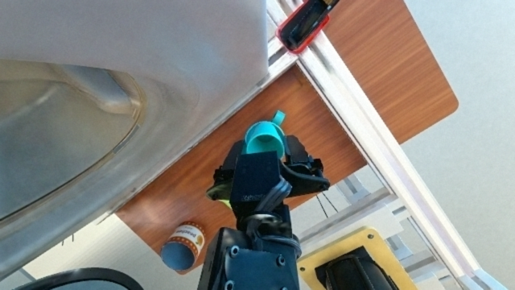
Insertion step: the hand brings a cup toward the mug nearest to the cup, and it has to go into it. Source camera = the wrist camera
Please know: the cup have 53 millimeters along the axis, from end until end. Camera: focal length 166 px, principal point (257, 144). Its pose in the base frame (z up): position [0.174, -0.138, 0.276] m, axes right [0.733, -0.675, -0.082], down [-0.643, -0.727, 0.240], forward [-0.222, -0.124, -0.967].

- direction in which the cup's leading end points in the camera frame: [0.04, -0.44, 0.90]
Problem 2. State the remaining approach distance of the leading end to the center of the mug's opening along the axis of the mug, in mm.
Unclear from nearly end-on: roughly 0 to 14 mm. A look from the side would help.
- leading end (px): (265, 132)
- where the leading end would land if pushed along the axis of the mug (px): (265, 132)
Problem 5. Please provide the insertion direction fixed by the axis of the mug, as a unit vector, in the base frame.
[0.00, 0.00, -1.00]
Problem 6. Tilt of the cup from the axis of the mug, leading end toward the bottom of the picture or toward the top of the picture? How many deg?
up, 12.4 degrees
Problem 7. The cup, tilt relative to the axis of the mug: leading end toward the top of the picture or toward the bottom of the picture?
up
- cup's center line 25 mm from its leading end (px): (265, 140)
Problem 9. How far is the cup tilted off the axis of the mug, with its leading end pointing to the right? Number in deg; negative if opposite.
-2.2
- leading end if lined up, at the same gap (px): (264, 142)
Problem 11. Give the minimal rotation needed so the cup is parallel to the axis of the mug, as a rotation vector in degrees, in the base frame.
[-11, 7, 0]
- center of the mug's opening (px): (264, 142)
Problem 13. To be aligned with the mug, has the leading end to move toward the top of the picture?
no
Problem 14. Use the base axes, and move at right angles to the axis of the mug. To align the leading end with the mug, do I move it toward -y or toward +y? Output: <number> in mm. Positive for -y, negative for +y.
10.1
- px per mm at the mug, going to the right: 0.7
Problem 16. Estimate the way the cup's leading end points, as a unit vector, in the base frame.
[0.12, 0.18, -0.98]
